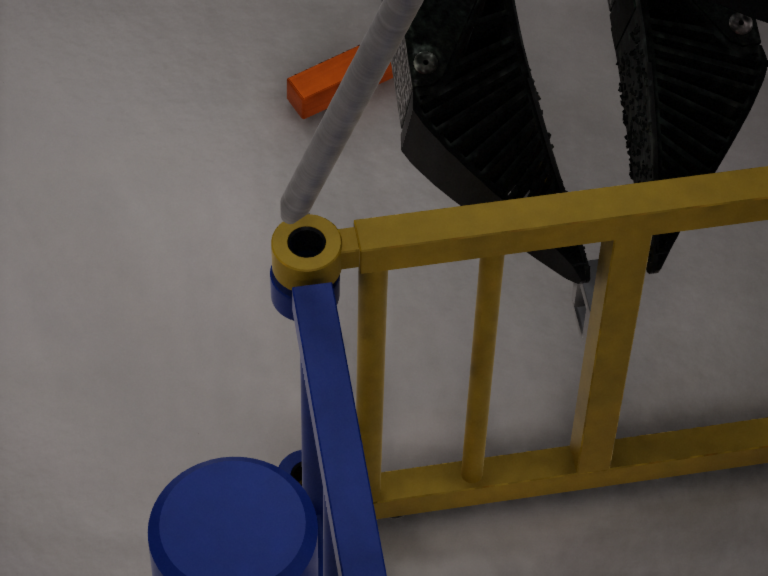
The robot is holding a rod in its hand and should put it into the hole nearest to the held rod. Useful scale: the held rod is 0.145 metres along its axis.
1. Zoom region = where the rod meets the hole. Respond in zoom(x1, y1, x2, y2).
zoom(160, 100, 400, 340)
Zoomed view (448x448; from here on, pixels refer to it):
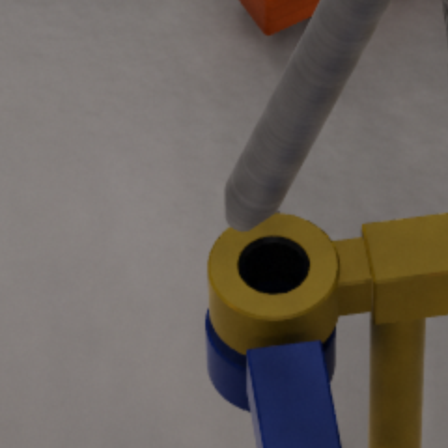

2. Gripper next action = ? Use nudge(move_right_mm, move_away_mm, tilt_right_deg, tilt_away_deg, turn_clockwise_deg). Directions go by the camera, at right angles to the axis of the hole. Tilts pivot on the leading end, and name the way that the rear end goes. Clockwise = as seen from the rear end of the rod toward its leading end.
nudge(3.3, 2.2, -15, 7, 0)

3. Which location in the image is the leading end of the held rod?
(240, 217)

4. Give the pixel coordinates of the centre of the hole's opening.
(273, 264)

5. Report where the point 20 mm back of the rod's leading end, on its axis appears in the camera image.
(291, 122)

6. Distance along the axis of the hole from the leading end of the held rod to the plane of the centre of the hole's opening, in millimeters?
11.5 mm

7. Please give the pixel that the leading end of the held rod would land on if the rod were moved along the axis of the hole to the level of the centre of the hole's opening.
(242, 282)

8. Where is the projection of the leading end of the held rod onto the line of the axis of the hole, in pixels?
(273, 199)

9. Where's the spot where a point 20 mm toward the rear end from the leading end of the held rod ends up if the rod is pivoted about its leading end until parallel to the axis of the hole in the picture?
(238, 98)
